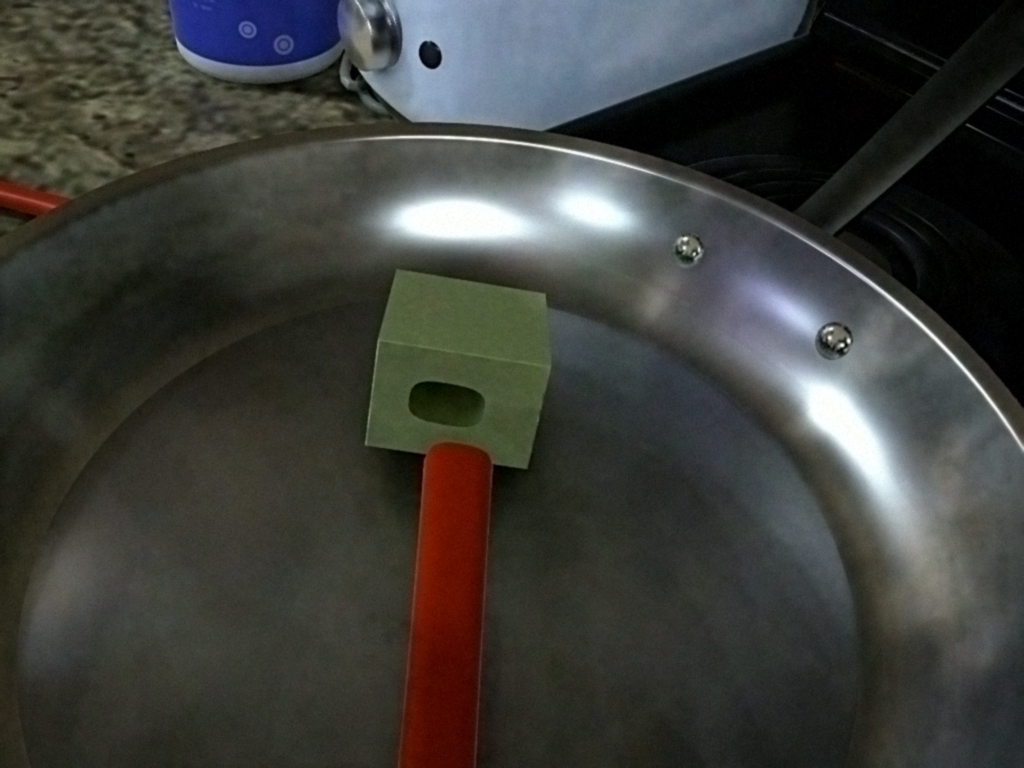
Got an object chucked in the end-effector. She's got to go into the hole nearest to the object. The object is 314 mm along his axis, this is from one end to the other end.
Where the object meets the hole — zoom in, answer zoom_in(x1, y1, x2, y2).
zoom_in(300, 280, 660, 640)
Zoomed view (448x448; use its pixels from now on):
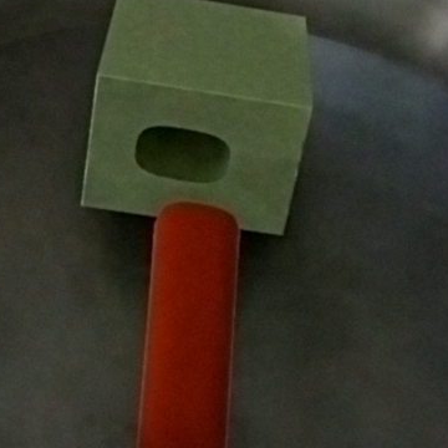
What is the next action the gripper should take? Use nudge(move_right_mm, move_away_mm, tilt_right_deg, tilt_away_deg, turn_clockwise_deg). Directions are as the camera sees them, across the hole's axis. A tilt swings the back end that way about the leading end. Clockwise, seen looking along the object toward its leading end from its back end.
nudge(-4.4, 5.3, -1, -11, 0)
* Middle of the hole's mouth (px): (182, 154)
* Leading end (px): (198, 209)
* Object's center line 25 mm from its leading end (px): (191, 308)
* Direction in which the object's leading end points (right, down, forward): [0.01, -0.66, 0.76]
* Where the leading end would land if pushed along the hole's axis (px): (204, 136)
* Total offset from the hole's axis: 0.69 cm
